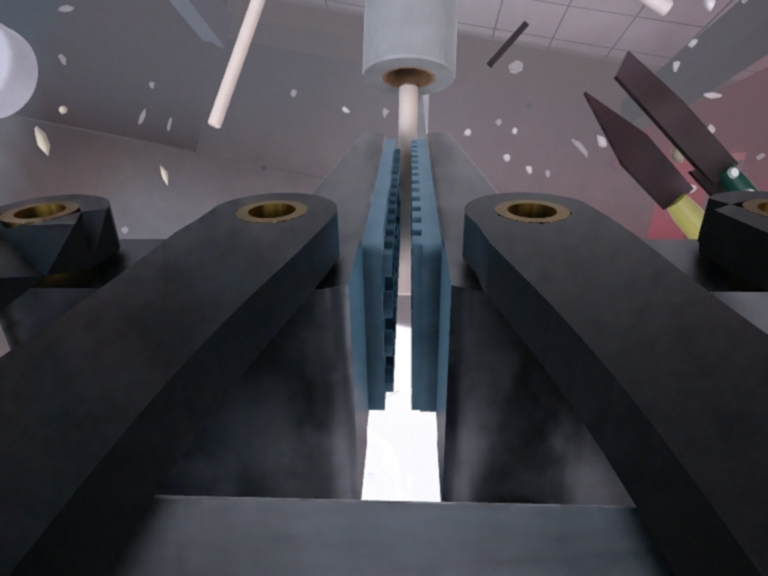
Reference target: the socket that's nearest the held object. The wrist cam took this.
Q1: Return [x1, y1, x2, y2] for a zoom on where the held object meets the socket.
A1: [310, 20, 510, 220]
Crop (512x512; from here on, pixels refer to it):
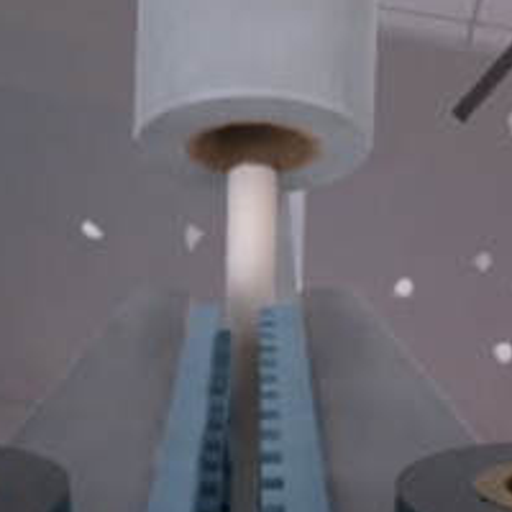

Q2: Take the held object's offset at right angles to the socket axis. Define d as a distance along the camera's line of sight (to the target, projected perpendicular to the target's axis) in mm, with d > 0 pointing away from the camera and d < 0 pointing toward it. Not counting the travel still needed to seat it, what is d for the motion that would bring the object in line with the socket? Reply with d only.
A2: -3.5

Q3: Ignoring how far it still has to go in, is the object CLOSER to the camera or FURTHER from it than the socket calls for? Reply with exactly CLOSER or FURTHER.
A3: FURTHER

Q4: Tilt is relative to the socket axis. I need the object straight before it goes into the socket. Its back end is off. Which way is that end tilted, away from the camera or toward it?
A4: Away from the camera.

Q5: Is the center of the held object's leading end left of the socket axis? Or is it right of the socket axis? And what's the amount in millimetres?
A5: right, 0.1 mm
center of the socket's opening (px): (252, 149)
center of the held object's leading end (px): (252, 168)
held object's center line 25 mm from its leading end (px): (247, 460)
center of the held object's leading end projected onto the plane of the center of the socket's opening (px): (252, 166)
